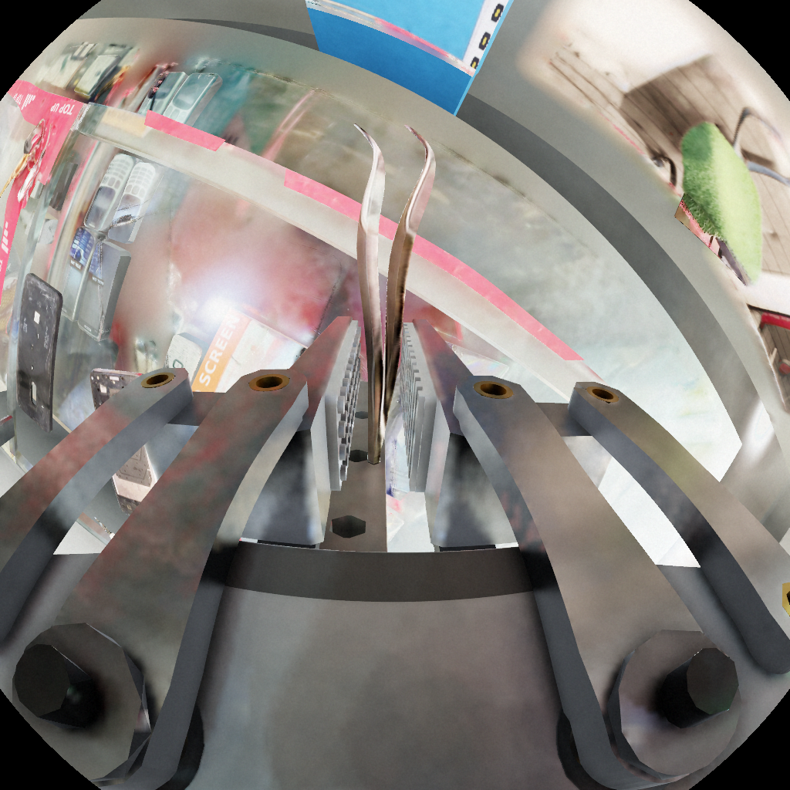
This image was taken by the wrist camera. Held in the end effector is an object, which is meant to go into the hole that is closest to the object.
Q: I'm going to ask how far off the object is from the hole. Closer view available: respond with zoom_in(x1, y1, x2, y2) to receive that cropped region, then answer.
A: zoom_in(320, 380, 440, 500)
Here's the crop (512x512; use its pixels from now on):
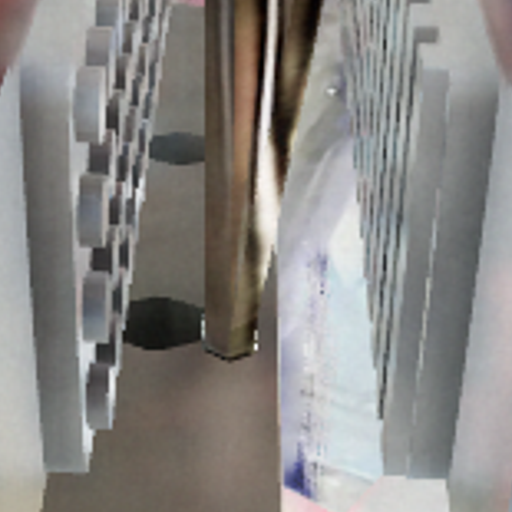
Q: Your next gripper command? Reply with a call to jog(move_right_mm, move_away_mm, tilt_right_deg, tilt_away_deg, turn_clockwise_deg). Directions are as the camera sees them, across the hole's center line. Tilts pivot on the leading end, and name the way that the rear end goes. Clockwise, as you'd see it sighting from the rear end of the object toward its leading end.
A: jog(-6.6, 5.8, -1, 10, 0)
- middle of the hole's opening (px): [157, 322]
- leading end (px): [228, 344]
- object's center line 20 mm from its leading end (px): [241, 160]
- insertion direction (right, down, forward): [-0.06, 0.94, 0.32]
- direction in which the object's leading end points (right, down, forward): [-0.09, 0.87, 0.49]
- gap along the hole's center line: 1.3 mm
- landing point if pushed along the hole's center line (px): [228, 356]
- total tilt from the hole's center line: 10°
